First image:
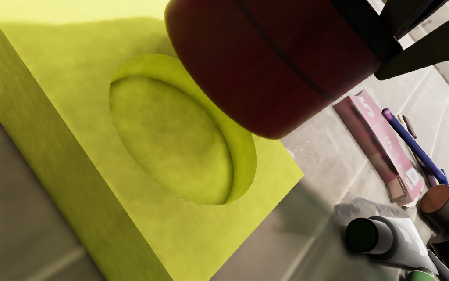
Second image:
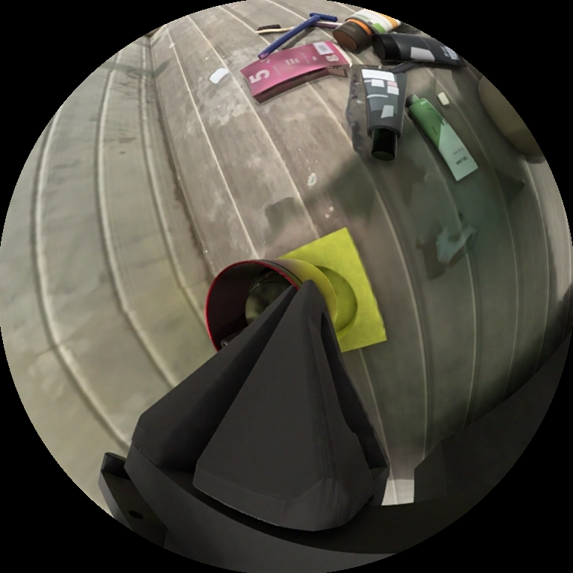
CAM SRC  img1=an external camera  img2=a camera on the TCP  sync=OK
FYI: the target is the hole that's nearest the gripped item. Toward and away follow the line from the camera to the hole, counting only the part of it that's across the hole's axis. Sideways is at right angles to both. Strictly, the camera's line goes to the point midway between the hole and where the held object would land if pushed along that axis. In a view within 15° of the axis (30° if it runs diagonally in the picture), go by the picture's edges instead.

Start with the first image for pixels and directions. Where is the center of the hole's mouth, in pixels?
(191, 123)

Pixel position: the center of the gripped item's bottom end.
(230, 70)

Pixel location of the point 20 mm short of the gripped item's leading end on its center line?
(269, 34)

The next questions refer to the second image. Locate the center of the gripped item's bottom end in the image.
(291, 306)

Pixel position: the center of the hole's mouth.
(314, 307)

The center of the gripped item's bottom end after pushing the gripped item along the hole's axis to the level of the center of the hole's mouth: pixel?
(299, 296)

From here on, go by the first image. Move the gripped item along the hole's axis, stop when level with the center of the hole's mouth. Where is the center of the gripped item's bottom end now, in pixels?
(198, 100)

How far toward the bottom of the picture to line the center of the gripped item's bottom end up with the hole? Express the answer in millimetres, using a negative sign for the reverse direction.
+5

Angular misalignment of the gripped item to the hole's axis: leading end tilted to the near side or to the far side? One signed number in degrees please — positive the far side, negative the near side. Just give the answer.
-9

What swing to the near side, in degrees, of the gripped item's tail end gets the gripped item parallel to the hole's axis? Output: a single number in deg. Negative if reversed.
+9

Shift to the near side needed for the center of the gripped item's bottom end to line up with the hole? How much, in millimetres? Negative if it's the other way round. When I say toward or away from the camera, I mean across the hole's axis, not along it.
+14

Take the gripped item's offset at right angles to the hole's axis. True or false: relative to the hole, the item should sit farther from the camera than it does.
False
